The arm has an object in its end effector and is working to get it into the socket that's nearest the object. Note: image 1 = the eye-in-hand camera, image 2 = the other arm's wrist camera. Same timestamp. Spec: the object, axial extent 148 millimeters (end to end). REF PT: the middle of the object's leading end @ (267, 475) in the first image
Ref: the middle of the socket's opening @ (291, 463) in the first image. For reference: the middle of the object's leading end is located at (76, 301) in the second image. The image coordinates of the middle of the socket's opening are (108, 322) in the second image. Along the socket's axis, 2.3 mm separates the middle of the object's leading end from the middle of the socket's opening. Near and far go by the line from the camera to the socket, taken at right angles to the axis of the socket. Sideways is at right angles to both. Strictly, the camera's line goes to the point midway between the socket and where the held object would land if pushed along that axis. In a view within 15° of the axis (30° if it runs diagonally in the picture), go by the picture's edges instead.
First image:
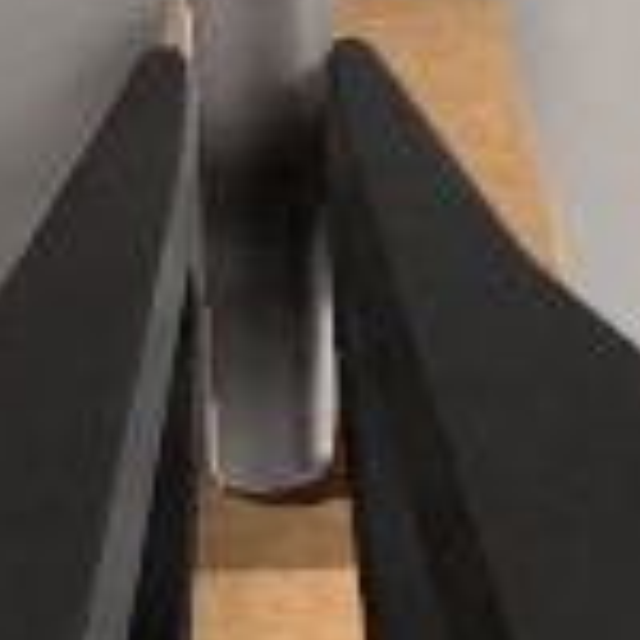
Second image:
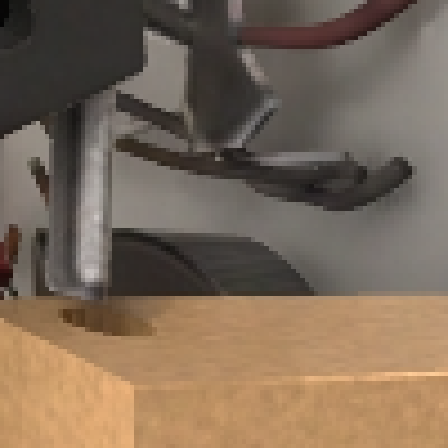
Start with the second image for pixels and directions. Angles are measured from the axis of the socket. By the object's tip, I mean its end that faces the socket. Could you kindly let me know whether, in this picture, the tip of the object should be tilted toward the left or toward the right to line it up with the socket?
The tip should be tilted toward the right.
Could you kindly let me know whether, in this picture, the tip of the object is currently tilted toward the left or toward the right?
The tip is tilted toward the left.
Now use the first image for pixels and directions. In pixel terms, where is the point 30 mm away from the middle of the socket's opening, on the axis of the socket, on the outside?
(290, 235)
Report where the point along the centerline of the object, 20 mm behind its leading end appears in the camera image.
(262, 321)
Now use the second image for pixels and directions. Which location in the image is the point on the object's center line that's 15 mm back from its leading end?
(80, 191)
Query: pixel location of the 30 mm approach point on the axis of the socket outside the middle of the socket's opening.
(107, 100)
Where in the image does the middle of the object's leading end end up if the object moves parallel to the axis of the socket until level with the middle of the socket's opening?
(76, 318)
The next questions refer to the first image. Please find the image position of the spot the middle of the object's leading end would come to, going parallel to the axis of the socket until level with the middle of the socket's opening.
(268, 489)
